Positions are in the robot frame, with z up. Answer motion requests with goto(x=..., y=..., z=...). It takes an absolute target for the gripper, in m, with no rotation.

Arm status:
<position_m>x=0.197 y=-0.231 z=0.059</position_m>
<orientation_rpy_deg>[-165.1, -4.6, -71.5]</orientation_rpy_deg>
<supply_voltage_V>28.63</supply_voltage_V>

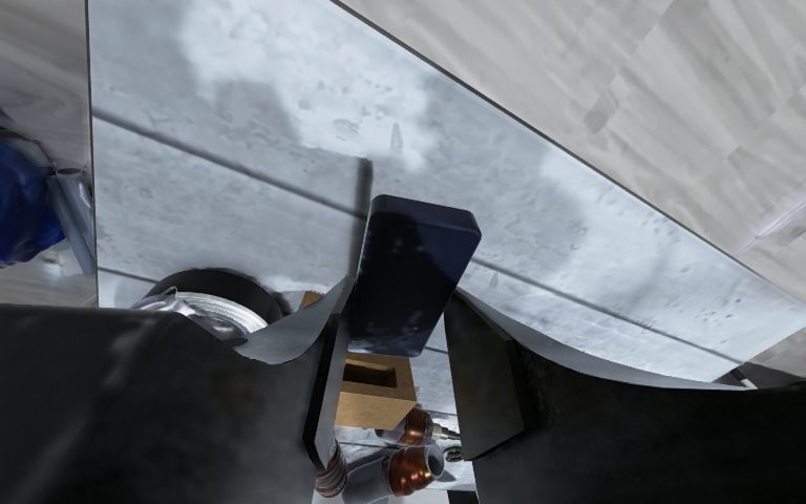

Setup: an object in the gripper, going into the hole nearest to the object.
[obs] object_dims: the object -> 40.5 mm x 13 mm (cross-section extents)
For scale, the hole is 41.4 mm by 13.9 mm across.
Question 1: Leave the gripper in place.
goto(x=0.197, y=-0.231, z=0.059)
